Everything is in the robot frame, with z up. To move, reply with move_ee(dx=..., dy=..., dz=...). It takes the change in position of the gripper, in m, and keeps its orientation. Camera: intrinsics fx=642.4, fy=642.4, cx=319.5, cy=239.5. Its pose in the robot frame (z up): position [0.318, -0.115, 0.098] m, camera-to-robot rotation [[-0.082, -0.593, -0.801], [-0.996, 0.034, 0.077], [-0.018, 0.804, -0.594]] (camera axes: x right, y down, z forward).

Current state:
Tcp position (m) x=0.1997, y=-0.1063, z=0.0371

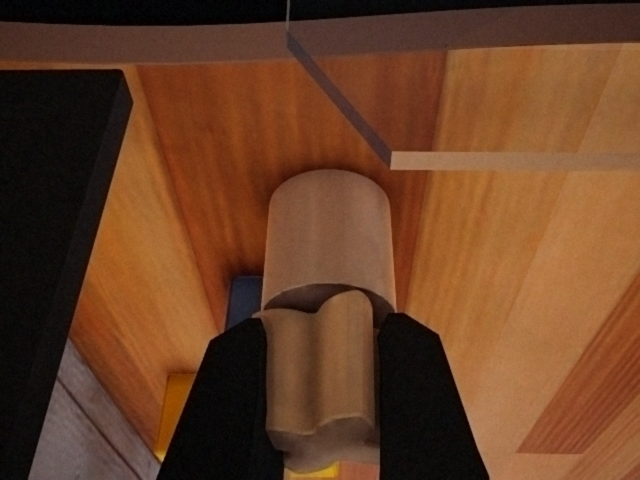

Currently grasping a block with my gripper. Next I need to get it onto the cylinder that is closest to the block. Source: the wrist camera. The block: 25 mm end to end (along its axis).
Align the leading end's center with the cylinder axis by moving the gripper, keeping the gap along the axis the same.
move_ee(dx=-0.0008, dy=0.0000, dz=0.0000)

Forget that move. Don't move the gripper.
move_ee(dx=0.0000, dy=0.0000, dz=0.0000)
